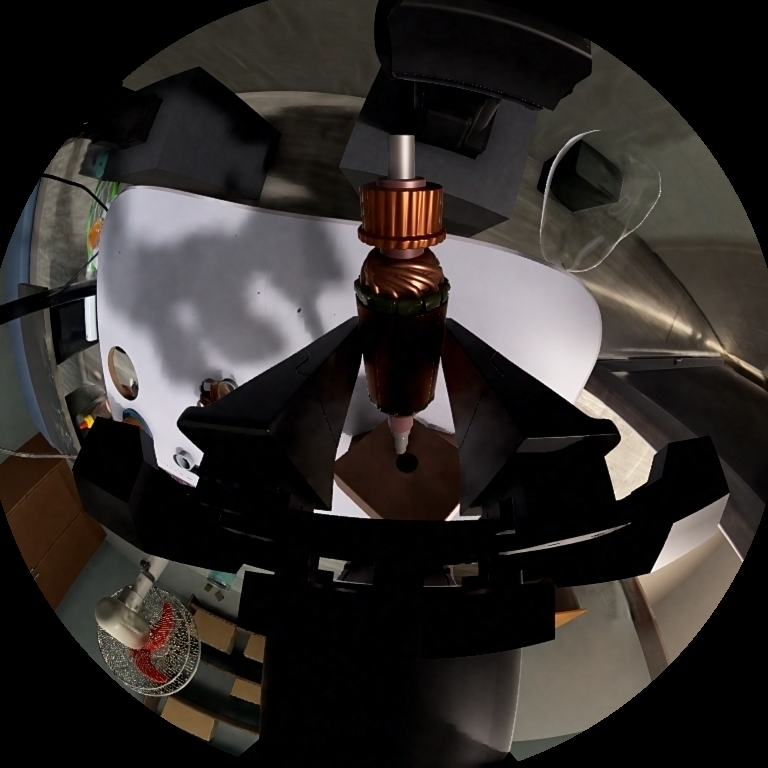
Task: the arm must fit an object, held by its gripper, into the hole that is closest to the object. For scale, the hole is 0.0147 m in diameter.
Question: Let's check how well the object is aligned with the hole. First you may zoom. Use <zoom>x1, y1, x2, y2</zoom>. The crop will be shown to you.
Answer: <zoom>370, 400, 470, 500</zoom>
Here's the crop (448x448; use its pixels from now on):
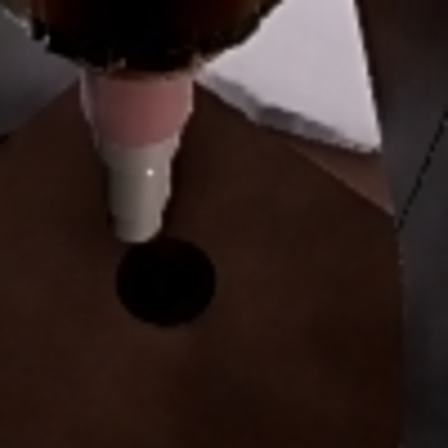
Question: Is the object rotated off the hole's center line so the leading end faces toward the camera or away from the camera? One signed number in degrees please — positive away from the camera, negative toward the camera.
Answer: 4.5
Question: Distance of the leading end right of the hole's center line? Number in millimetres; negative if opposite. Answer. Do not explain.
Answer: -4.7
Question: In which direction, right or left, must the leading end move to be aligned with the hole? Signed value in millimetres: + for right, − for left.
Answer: 4.7
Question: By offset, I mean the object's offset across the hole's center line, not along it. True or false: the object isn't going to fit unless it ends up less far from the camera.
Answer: True
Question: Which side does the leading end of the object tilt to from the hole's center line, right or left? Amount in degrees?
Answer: left, 1.2°
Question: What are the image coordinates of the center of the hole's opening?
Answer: [165, 280]
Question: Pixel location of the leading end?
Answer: [134, 221]
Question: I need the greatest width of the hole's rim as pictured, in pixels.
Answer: 101 px
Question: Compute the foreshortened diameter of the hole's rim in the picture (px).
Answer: 87 px
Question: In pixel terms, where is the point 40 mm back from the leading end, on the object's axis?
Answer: [138, 71]
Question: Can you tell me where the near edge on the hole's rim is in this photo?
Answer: [165, 325]
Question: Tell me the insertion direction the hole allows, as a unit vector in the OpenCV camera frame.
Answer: [0.06, 0.71, 0.71]
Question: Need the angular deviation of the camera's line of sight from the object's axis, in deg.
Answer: 26.9°
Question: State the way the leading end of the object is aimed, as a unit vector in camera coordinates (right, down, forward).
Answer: [0.04, 0.65, 0.76]
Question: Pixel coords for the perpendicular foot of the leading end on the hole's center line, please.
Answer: [166, 270]
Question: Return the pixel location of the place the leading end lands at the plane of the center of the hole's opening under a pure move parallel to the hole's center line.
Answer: [134, 232]
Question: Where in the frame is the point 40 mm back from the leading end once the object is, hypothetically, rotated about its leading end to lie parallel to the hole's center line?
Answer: [131, 50]
